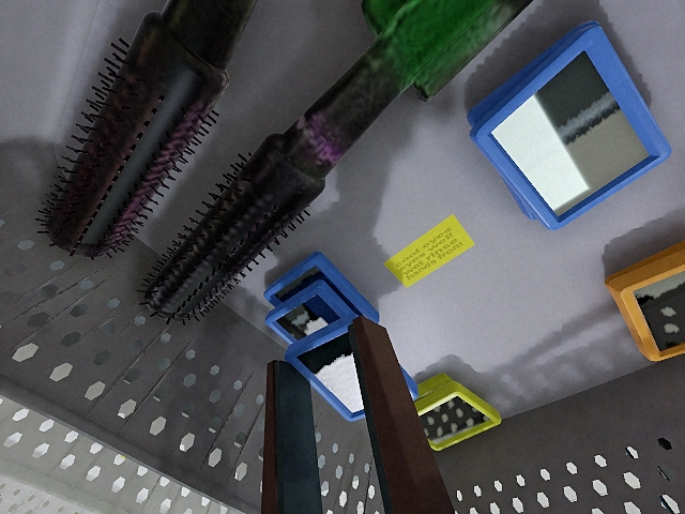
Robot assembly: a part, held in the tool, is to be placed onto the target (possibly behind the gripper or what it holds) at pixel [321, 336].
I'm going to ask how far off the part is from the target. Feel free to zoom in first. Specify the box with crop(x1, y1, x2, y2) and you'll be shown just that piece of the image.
crop(230, 230, 510, 510)
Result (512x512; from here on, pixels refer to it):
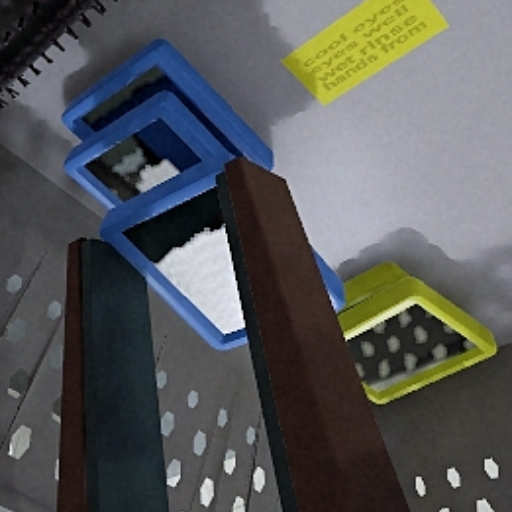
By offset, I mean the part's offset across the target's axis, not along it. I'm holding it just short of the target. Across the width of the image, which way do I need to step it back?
To the left.
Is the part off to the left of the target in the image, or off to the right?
It's off to the right.
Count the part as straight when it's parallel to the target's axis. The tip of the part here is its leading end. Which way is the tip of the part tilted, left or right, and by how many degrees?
Right, 2.4 degrees
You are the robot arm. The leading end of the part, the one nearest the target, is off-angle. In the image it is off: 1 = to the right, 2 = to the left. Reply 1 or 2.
1
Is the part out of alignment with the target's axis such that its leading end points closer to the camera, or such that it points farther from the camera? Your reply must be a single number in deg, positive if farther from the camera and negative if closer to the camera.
1.6
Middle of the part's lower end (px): (224, 248)
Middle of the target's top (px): (168, 195)
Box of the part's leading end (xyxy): [101, 145, 347, 330]
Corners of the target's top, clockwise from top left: (57, 166), (163, 100), (278, 224), (172, 271)
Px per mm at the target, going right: 3.4
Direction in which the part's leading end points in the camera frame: [0.14, -0.45, 0.88]
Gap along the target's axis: 16.7 mm
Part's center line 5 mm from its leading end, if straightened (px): (222, 264)
